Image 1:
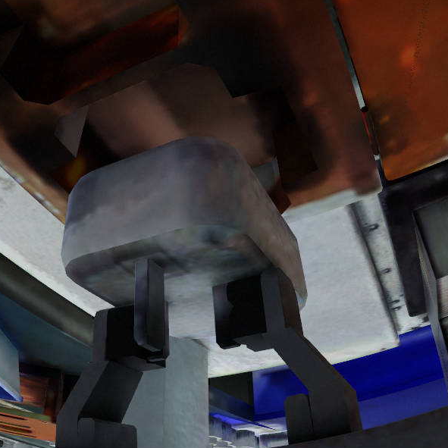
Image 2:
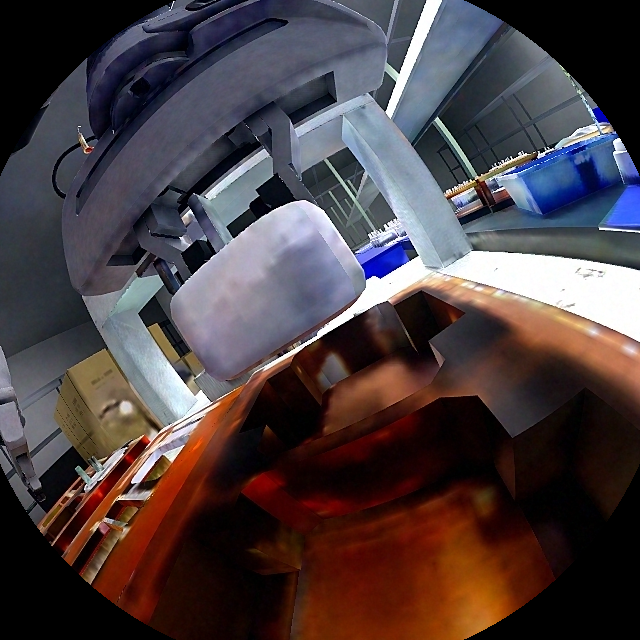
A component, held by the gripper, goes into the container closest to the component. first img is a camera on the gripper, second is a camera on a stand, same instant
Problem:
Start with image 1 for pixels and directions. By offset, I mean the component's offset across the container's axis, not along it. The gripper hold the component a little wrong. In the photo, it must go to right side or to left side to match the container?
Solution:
Left side
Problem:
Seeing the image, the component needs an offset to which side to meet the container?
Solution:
The left
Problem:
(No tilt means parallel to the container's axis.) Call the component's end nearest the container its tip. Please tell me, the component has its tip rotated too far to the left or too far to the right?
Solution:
Too far to the left.
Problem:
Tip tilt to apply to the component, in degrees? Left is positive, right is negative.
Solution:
-2.6°
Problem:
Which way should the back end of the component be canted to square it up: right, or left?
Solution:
It should be canted left.
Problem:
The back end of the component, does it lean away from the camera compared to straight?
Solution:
Yes
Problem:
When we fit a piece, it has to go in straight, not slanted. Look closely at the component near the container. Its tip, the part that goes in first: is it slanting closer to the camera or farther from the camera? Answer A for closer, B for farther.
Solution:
A
